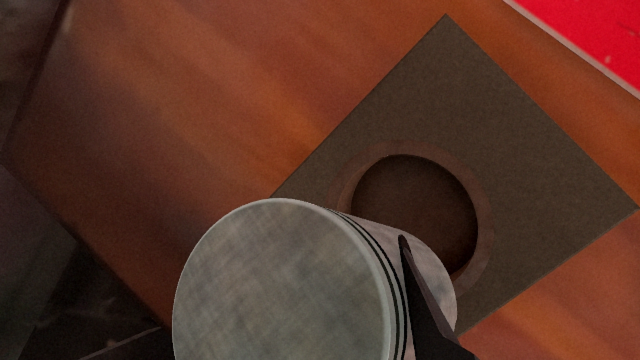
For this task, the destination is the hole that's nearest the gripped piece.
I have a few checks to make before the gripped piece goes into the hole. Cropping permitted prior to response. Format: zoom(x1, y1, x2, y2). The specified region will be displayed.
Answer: zoom(180, 10, 530, 360)
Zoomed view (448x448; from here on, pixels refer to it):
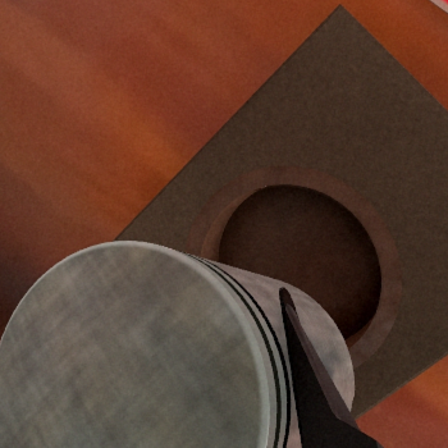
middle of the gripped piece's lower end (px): x=248, y=380
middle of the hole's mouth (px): x=285, y=276
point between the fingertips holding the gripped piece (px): x=161, y=339
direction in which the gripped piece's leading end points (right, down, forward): [0.43, 0.17, 0.89]
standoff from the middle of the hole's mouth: 32.1 mm
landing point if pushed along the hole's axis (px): x=279, y=343

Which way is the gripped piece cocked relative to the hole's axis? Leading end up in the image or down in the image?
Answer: down

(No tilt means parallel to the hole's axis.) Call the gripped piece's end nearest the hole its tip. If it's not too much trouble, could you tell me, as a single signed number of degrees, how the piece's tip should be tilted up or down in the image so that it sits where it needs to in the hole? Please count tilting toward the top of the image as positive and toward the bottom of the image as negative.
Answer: +17°

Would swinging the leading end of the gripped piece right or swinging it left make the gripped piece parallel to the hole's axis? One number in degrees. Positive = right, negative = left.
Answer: -3

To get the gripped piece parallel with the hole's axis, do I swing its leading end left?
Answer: yes

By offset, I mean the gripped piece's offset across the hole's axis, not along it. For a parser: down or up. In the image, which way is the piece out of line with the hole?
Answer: down
